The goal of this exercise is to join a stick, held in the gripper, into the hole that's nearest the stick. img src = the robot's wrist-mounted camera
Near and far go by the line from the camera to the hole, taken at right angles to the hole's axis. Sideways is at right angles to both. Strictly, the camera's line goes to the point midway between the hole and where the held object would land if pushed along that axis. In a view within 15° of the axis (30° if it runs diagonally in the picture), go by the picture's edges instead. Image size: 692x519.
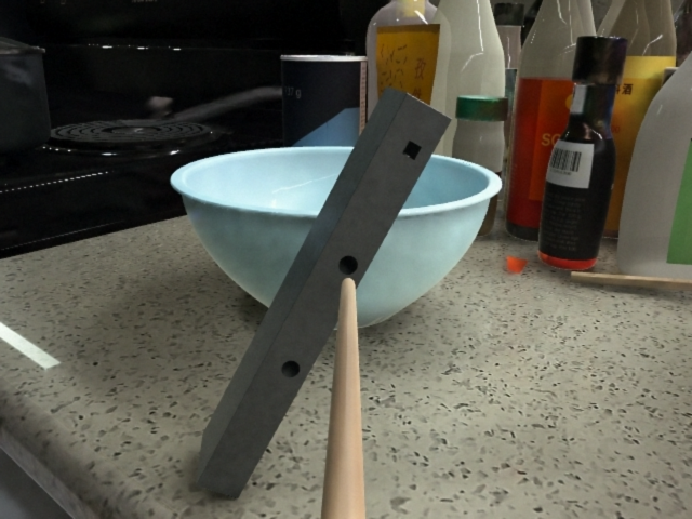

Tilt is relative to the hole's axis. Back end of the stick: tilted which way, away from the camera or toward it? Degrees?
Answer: Toward the camera, 3°
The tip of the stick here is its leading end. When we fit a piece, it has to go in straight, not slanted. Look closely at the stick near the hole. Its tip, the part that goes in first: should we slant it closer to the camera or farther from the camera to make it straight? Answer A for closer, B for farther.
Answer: A
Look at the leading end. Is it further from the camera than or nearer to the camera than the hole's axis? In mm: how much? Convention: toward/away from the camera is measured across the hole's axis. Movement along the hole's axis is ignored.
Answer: nearer, 5 mm
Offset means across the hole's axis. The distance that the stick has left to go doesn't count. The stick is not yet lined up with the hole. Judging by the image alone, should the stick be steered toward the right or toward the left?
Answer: Toward the right
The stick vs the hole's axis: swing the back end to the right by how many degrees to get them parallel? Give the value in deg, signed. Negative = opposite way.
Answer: 8
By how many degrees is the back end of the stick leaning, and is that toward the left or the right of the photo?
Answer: 8°, toward the left.
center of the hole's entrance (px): [348, 265]
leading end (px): [348, 282]
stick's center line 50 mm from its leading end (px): [346, 378]
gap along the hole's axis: 24 mm
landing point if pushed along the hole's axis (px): [337, 253]
